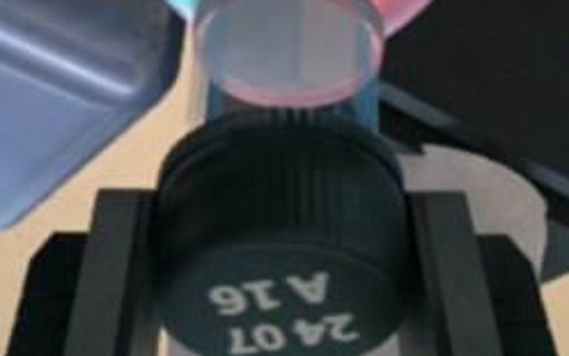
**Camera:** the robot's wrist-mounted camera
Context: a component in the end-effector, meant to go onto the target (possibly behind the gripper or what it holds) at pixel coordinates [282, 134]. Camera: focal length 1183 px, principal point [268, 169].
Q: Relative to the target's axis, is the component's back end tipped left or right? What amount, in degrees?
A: 3.3° right
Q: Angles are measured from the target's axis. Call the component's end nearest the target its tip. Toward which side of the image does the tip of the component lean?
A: Left
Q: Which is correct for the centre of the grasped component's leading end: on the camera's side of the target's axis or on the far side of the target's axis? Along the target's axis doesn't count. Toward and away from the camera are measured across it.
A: camera's side
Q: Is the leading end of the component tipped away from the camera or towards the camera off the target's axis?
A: away
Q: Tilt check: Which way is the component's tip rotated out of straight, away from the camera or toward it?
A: The tip is rotated 6.5° away from the camera.
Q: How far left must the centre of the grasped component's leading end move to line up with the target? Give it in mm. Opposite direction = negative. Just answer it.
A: 0.2
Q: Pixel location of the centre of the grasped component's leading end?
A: [280, 188]
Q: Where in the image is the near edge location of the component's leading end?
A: [285, 104]
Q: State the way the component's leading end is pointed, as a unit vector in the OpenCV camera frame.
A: [0.00, -0.78, 0.63]
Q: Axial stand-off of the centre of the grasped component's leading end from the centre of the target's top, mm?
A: 10.5 mm
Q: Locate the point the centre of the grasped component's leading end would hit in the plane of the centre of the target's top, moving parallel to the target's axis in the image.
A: [284, 119]
